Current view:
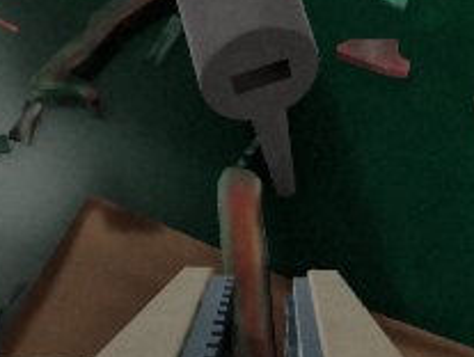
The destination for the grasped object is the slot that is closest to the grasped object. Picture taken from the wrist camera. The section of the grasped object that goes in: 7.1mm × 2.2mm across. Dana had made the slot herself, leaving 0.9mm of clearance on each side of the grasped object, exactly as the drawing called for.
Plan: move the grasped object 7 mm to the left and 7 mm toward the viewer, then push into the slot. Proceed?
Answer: No. That move goes the wrong way. Tilt the grasped object's tail end 9° to the right and 10° toward the viewer, pivoting on its leading end. Move the grasped object 7 mm to the right and 7 mm toward the viewer. Then guide it straight in.
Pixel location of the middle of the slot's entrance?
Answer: (260, 77)
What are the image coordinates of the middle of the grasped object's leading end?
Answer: (236, 167)
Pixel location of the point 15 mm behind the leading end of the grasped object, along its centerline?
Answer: (246, 264)
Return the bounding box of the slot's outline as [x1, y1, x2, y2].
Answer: [228, 58, 291, 95]
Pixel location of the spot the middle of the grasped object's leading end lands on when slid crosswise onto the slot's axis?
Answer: (274, 125)
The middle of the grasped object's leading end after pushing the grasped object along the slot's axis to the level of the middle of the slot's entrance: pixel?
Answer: (223, 122)
